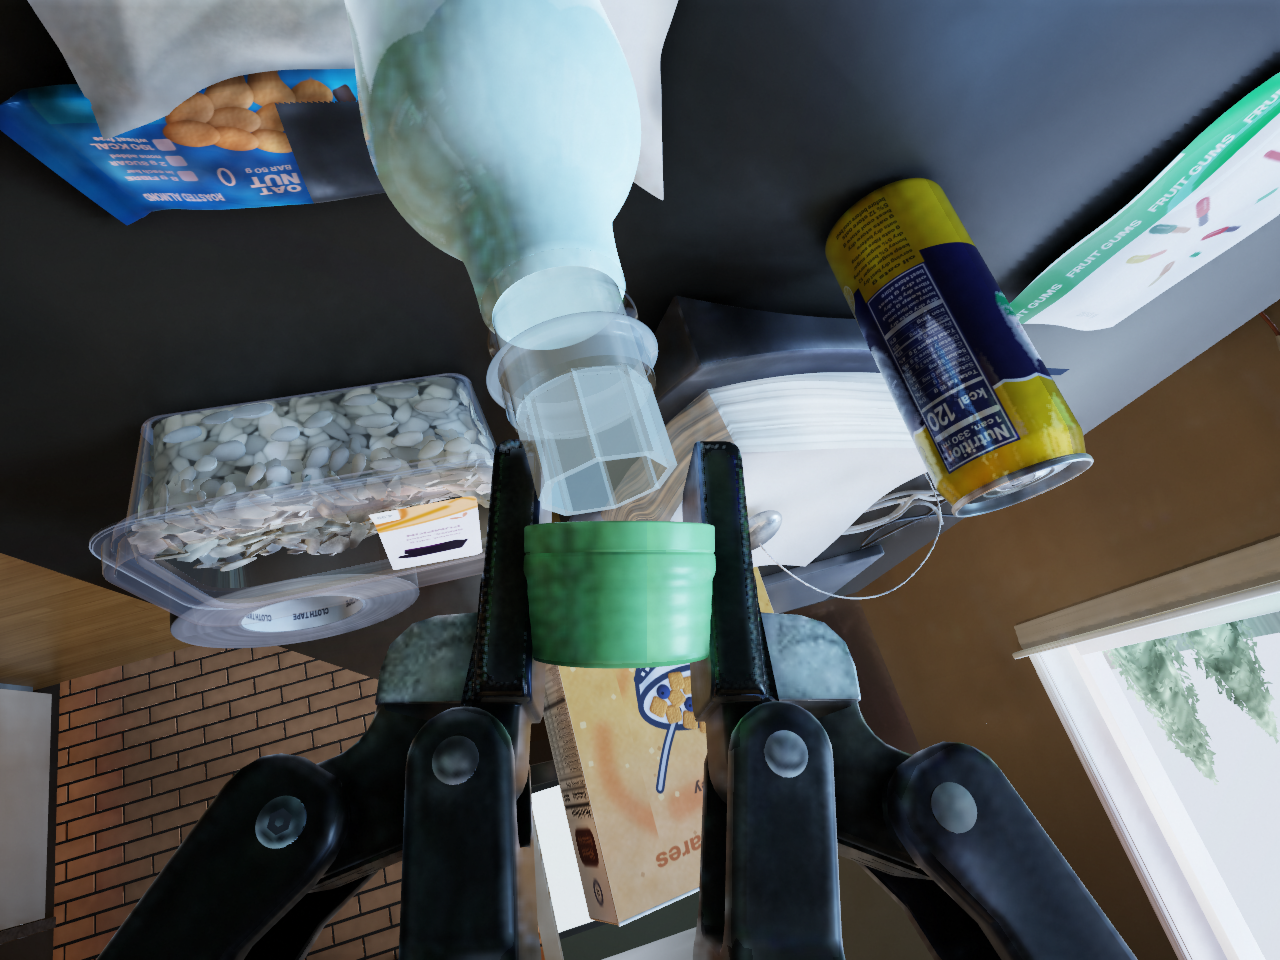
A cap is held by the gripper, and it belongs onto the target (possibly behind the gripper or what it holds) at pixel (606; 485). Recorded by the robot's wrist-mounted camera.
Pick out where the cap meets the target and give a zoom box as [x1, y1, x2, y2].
[440, 330, 820, 710]
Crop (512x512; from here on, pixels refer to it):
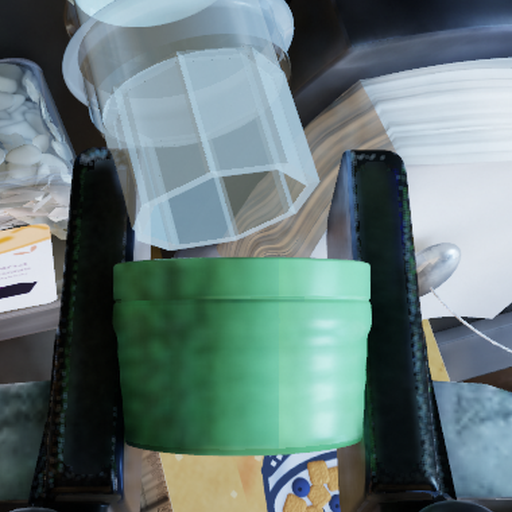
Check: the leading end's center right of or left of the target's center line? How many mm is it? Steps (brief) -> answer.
Leading end at (242, 265), target at (224, 209)
Gap along the axis ≈ 6.6 mm
Pushed straight on, it lands at (225, 207)
Its miss has a component of 1.7 px right
Scale that way ≈ 9.54 px/mm
Offset = 1.7 / 9.54 = 0.2 mm
Answer: right, 0.2 mm
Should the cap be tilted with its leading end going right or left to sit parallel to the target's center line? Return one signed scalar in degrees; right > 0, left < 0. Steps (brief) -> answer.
Leading end at (242, 265)
10 mm back along its center line: (242, 364)
If it were straight, that would be at (268, 358)
The difference has a component of 27.2 px left
At about 10.08 px/mm, that's 27.2 / 10.08 = 2.7 mm
Its rear end leans asin(2.7 / 10) = 16° that way, so its leading end points right
Answer: -16
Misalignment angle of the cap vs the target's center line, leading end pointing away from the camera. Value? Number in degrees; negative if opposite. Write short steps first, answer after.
If it were straight, the cap would be seen about 72° from end-on
It's seen about 87° from end-on
Its rear end leans 87 - 72 = 15° away from the camera, so its leading end points towards the camera
Answer: -15
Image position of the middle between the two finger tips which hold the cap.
(239, 187)
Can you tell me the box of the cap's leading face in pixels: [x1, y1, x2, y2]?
[113, 256, 369, 271]
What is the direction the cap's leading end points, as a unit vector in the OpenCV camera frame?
[-0.01, -0.99, 0.13]
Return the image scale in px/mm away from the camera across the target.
3.5
